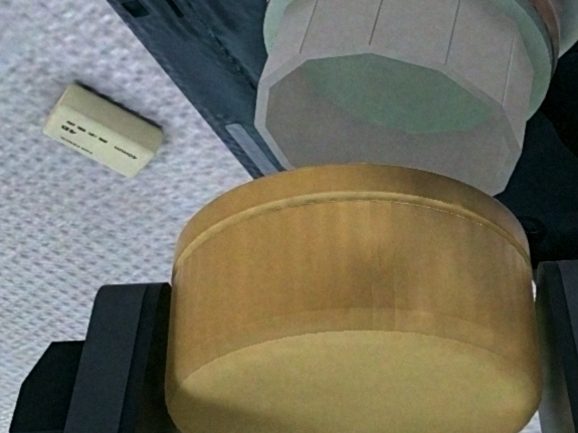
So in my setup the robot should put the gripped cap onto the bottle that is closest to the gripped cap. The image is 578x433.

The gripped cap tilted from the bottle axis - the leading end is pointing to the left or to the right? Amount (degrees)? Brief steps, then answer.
Leading end at [352, 264]
10 mm back along its center line: [353, 345]
If it were straight, that would be at [331, 343]
The difference has a component of 21.8 px to the right
At about 9.3 px/mm, that's 21.8 / 9.3 = 2.3 mm
Its rear end leans asin(2.3 / 10) = 13° that way, so its leading end points to the left
Answer: 13 deg left
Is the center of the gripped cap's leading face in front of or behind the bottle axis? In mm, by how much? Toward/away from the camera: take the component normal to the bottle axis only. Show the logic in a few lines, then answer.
Leading end at [352, 264], bottle at [383, 138]
Gap along the axis ≈ 19.1 mm
Pushed straight on, it lands at [385, 135]
Its miss has a component of 3.8 px toward the viewer
Scale that way ≈ 4.84 px/mm
Offset = 3.8 / 4.84 = 0.8 mm
Answer: 0.8 mm in front
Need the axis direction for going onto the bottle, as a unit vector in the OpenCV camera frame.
[0.21, -0.76, 0.61]
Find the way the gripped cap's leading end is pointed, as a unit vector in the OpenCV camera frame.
[-0.03, -0.79, 0.61]
